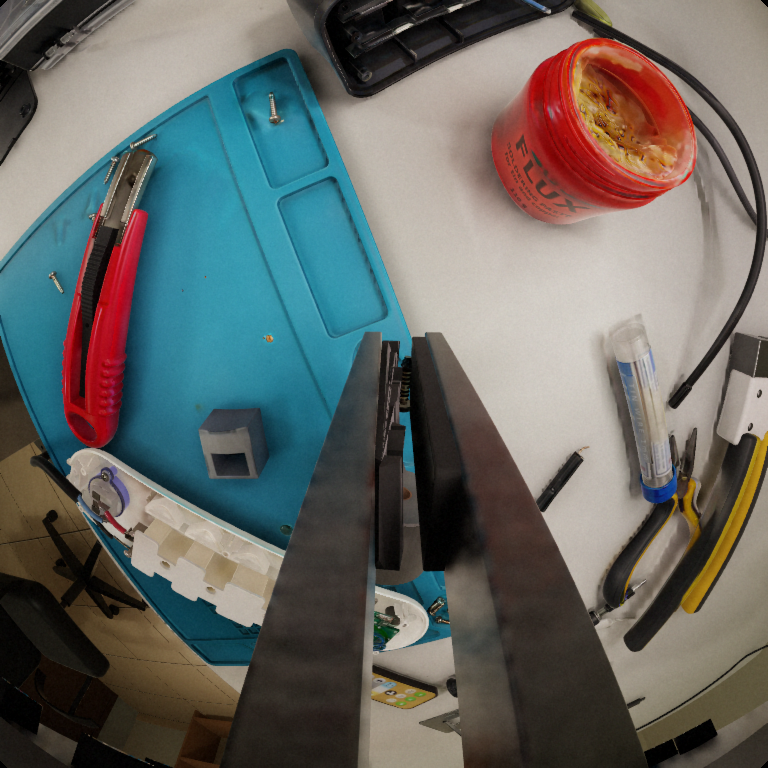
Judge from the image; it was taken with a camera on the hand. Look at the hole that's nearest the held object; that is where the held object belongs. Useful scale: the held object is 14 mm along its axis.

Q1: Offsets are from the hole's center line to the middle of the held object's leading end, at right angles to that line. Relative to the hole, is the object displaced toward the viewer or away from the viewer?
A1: Away from the viewer

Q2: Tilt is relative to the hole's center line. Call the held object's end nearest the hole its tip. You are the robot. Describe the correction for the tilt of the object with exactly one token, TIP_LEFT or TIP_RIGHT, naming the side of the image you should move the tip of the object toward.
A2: TIP_LEFT

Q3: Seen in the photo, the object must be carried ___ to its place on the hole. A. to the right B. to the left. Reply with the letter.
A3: A

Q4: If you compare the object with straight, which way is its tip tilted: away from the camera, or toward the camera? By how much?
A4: Away from the camera, 12 degrees

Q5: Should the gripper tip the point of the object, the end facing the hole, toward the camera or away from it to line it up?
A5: Toward the camera

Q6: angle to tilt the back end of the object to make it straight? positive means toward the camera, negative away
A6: -12°
